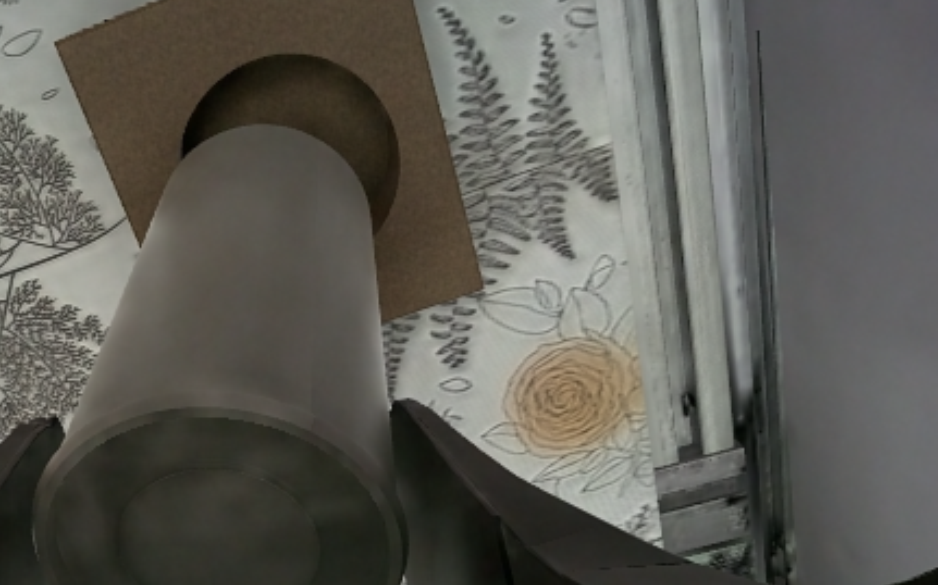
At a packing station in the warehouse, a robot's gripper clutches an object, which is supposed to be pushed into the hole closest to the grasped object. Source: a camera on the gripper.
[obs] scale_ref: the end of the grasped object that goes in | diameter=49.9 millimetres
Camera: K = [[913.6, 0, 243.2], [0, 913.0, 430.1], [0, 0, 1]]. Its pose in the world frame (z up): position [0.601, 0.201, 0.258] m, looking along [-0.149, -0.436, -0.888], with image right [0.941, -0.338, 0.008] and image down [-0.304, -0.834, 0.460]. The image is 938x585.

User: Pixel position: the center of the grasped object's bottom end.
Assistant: (264, 228)
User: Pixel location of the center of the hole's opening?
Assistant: (288, 173)
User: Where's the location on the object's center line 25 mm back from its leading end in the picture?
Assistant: (257, 274)
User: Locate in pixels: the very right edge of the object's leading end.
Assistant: (369, 231)
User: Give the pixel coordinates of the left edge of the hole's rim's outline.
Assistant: (177, 173)
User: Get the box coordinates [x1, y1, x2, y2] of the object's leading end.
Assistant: [160, 123, 369, 320]
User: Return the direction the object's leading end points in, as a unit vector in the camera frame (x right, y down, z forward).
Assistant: [0.08, -0.58, 0.81]
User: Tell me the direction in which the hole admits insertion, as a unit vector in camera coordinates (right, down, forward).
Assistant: [-0.01, -0.46, 0.89]
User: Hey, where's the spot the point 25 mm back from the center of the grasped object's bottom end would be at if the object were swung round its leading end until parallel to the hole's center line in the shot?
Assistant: (267, 259)
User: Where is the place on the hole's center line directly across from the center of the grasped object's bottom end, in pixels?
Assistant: (290, 179)
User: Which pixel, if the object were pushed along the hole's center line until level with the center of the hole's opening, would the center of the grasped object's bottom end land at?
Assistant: (263, 220)
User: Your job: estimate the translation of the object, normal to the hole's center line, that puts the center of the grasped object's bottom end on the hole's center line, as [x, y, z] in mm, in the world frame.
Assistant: [9.4, 8.8, 0.0]
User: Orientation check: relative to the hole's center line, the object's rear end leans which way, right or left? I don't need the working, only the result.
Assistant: Left
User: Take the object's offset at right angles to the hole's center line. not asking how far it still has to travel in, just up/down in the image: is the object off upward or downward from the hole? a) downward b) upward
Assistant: a
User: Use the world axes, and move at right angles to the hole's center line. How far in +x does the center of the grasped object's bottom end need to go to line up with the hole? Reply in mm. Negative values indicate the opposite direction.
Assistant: +9.4
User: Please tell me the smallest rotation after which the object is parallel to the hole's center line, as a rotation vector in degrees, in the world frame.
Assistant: [-6, 7, 0]
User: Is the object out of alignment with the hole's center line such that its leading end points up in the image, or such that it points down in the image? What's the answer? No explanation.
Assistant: Up
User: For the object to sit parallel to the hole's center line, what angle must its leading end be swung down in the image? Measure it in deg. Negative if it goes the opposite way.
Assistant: +8
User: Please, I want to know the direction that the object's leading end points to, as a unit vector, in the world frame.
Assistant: [0.13, 0.10, -0.99]
